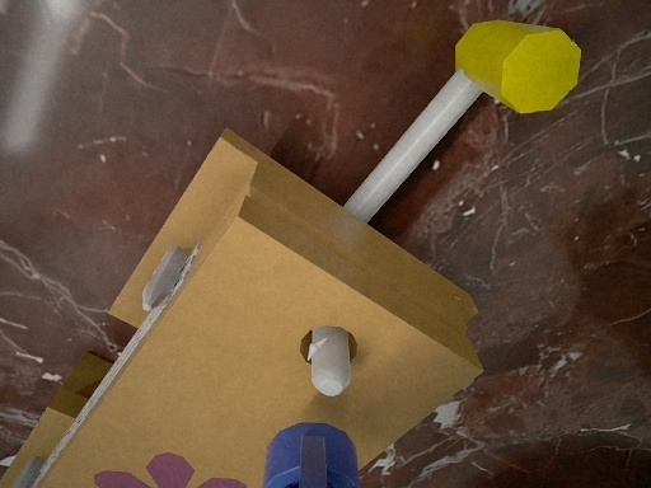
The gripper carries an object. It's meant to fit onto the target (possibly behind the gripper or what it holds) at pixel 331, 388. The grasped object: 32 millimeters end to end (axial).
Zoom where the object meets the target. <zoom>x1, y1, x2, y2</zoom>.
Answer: <zoom>240, 338, 390, 488</zoom>
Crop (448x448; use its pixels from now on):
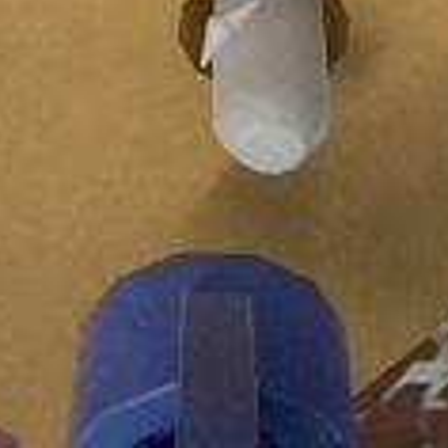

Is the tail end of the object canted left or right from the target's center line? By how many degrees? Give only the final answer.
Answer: 0 degrees

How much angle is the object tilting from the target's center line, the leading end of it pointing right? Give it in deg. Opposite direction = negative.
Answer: 0

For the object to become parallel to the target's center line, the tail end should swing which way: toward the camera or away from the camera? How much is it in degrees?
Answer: away, 5 degrees

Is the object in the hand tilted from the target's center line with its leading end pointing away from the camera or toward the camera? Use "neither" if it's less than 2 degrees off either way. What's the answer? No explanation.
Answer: away

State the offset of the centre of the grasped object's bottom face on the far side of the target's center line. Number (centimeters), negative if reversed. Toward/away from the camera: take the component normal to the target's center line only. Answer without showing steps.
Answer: 1.8

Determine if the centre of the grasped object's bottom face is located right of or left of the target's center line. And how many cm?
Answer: left, 0.5 cm
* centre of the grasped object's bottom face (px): [212, 345]
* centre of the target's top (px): [271, 150]
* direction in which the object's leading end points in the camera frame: [-0.02, -0.41, 0.91]
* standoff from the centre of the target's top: 0.4 cm
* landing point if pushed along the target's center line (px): [213, 306]
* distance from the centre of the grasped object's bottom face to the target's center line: 1.9 cm
